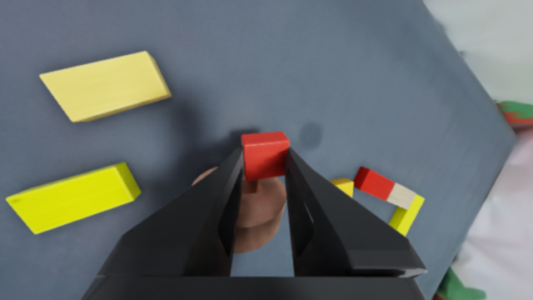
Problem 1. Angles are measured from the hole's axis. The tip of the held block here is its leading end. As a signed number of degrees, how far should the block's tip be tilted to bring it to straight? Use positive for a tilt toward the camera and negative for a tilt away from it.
+7°

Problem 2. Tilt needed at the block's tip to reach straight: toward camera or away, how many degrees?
Toward, 7°

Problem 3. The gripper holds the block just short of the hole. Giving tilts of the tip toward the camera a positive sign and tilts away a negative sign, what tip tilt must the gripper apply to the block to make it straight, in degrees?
+7°

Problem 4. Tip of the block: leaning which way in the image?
Right

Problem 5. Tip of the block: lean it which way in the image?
Left

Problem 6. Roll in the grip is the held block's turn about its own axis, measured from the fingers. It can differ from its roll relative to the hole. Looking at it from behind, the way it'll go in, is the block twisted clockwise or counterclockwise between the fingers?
counterclockwise

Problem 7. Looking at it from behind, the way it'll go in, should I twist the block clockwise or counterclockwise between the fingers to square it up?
clockwise

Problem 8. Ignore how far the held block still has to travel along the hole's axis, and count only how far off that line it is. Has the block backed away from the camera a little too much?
Yes

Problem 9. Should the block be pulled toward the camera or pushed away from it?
pulled

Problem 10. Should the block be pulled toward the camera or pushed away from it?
pulled

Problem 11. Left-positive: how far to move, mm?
16.4 mm
